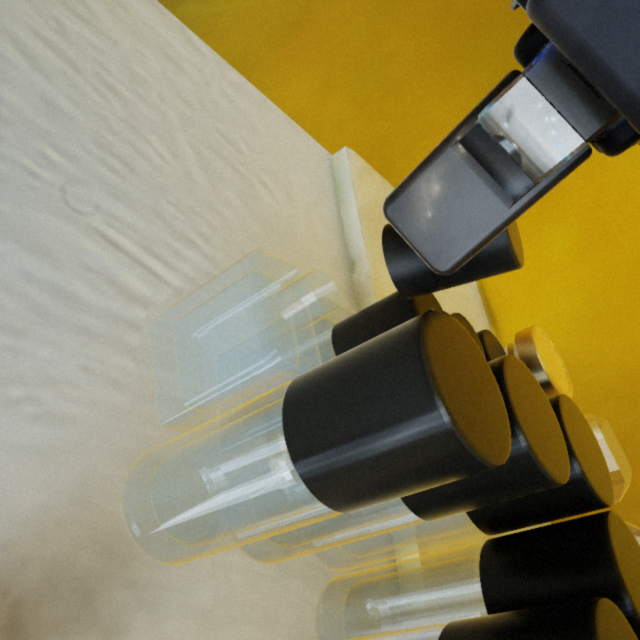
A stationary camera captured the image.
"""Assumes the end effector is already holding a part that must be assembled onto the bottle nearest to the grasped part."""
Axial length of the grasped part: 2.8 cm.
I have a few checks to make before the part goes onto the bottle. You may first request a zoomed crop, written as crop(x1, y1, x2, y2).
crop(260, 100, 550, 390)
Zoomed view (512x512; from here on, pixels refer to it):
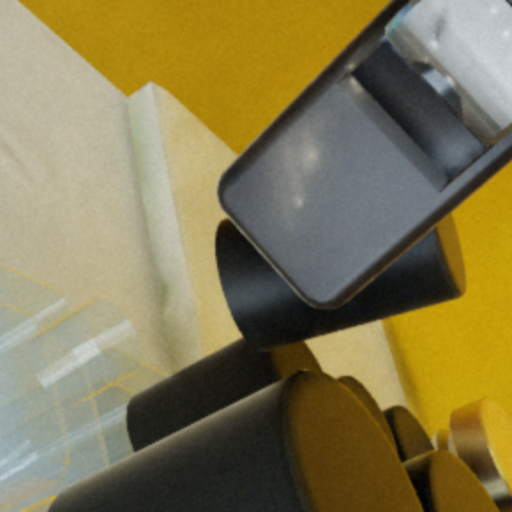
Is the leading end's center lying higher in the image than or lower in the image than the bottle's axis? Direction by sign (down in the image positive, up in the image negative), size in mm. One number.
3.1
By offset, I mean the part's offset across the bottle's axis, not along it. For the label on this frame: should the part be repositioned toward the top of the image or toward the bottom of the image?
Top
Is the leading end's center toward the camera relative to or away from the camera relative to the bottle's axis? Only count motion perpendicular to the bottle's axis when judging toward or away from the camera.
Away
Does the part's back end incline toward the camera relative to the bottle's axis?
No
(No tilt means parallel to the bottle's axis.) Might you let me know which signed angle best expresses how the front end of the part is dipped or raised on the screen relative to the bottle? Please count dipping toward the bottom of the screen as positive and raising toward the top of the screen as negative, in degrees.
-12°
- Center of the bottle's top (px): (115, 335)
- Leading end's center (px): (245, 285)
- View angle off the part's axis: 71°
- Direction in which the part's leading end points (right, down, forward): [-0.85, 0.24, 0.47]
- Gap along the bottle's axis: 20.3 mm
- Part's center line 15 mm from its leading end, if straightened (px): (339, 231)
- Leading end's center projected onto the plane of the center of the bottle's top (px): (133, 348)
